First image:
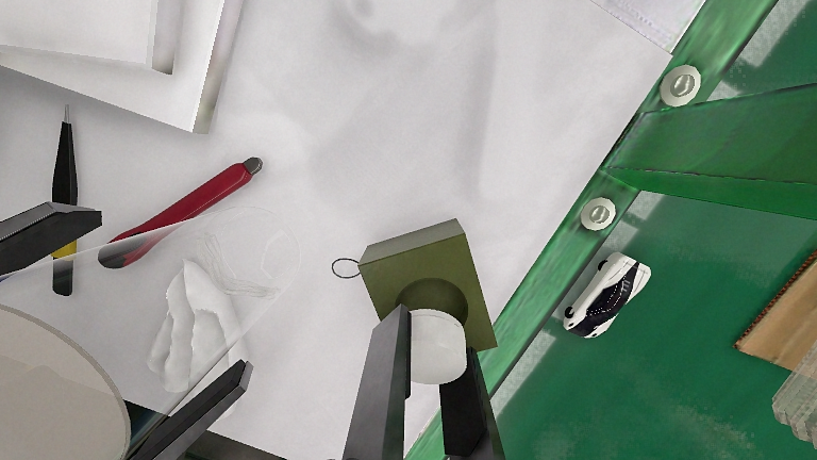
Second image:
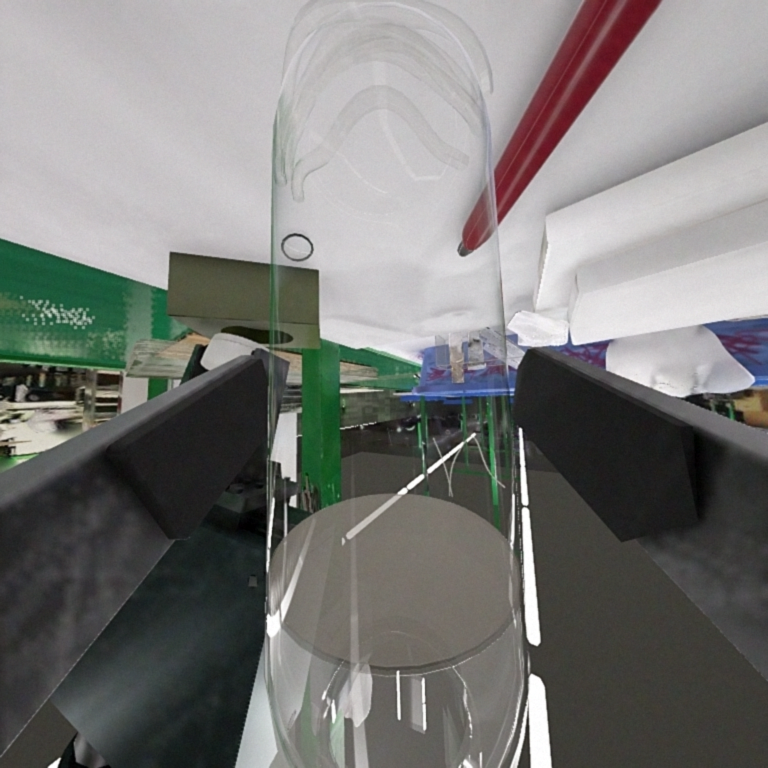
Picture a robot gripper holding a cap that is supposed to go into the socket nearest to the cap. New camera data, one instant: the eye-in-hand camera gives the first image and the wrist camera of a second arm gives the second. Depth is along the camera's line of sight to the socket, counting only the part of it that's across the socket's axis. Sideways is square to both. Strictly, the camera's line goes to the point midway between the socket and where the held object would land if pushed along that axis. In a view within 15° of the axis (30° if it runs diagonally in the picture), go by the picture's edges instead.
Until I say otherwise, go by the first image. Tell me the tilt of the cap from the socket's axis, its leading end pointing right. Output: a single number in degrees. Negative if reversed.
6

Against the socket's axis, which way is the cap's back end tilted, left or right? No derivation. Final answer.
Left

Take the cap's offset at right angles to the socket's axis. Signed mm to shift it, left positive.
-2.5 mm

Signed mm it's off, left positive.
2.5 mm

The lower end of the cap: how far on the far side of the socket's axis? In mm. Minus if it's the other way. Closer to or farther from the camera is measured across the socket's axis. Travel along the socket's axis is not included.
6.0

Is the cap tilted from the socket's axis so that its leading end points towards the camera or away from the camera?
Towards

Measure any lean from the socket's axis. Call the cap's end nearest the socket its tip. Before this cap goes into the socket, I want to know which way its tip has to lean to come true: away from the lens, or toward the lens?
Away from the lens
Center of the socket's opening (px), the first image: [431, 311]
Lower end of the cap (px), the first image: [428, 332]
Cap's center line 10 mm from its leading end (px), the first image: [427, 349]
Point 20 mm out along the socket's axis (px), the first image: [433, 333]
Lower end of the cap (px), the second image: [248, 349]
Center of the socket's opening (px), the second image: [259, 336]
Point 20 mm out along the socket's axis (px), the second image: [259, 365]
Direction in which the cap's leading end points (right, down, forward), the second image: [0.20, -0.93, 0.32]
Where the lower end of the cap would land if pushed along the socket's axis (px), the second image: [248, 334]
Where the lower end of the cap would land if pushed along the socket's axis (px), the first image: [427, 321]

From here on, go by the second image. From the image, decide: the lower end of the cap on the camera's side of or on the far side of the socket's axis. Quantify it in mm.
2.3 mm to the camera's side

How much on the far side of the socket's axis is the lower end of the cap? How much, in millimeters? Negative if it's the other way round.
-2.3
